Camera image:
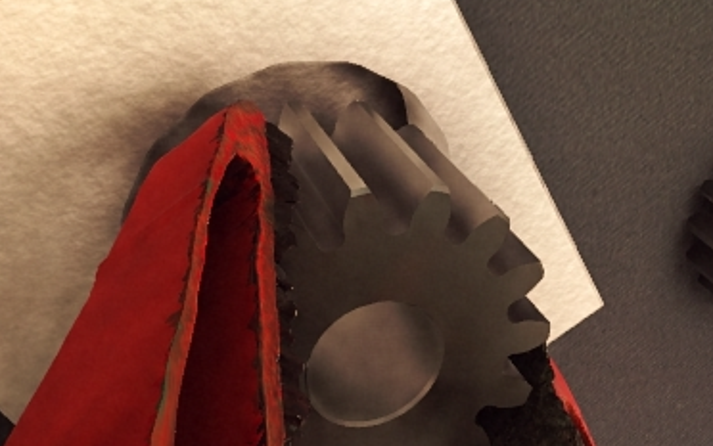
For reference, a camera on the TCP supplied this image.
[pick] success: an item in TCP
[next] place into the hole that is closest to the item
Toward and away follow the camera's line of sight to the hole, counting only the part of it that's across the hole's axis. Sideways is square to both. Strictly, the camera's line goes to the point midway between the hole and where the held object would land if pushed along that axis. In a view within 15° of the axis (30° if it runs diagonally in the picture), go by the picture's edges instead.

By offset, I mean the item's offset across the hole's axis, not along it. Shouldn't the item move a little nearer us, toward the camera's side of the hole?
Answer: Yes

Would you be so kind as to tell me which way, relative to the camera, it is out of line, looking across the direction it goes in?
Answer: Away from the camera

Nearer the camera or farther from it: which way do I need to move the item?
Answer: Nearer the camera.

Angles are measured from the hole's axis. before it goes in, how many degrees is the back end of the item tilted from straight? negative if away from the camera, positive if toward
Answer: +3°

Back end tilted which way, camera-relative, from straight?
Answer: Toward the camera.
